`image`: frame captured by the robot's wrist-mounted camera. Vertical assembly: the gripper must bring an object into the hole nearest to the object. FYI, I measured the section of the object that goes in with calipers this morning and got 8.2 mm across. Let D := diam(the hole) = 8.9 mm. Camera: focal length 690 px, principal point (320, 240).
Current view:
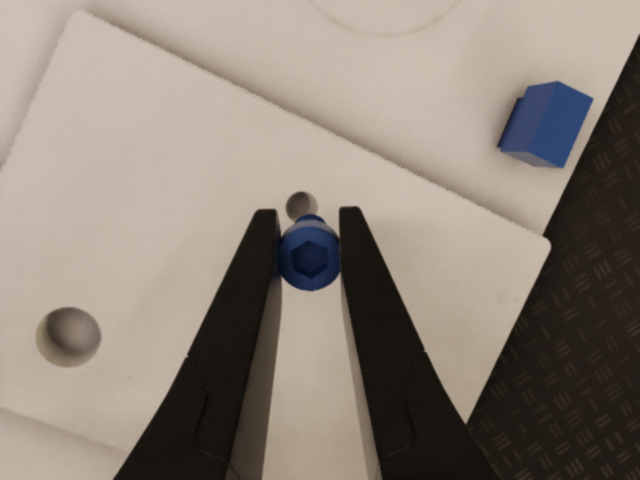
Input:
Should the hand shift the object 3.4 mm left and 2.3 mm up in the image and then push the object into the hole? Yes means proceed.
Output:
No. That move goes the wrong way. Swing the object's tail end 9° right and 4° up in the image, pivoting on its leading end. Move the object 3.4 mm right and 2.3 mm up in the image. Then push it straight in.

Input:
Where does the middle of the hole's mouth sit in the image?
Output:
(301, 207)

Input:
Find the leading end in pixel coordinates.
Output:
(310, 231)

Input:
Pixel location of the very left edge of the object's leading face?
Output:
(292, 230)

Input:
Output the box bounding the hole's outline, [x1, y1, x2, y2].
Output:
[286, 191, 317, 223]

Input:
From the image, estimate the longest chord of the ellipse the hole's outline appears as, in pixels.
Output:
32

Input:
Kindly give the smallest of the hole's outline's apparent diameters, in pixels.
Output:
31

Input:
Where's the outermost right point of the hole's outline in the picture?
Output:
(317, 207)

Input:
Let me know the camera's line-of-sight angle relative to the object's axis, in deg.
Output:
11

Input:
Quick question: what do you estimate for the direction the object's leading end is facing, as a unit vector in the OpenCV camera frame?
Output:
[-0.01, -0.21, 0.98]

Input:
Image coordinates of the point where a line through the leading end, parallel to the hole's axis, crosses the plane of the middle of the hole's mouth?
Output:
(290, 215)

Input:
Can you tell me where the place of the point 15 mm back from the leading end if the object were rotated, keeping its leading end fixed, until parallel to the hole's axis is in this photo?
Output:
(321, 239)
